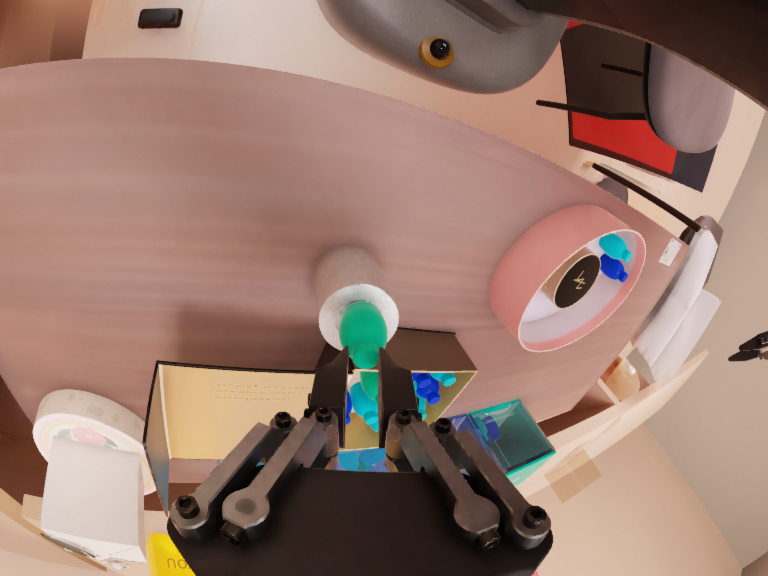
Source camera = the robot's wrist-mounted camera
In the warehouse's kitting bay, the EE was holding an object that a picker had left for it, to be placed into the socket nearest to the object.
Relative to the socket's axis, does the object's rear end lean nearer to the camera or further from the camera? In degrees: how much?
Further, 0.2°

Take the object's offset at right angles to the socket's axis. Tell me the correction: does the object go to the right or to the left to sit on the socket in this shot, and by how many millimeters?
To the left, 1.8 millimeters

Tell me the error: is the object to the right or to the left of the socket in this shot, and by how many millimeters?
To the right, 1.8 millimeters

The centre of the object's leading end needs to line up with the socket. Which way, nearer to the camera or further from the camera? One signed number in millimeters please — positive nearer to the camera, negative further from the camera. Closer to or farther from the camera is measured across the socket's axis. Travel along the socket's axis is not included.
-2.8

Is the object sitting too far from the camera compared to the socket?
No
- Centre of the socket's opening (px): (358, 321)
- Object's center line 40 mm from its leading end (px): (366, 358)
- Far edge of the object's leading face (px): (363, 333)
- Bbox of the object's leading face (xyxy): [341, 300, 380, 333]
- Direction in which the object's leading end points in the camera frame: [-0.11, -0.44, 0.89]
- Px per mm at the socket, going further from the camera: 1.4
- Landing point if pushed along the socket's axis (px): (361, 316)
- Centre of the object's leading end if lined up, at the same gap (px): (358, 321)
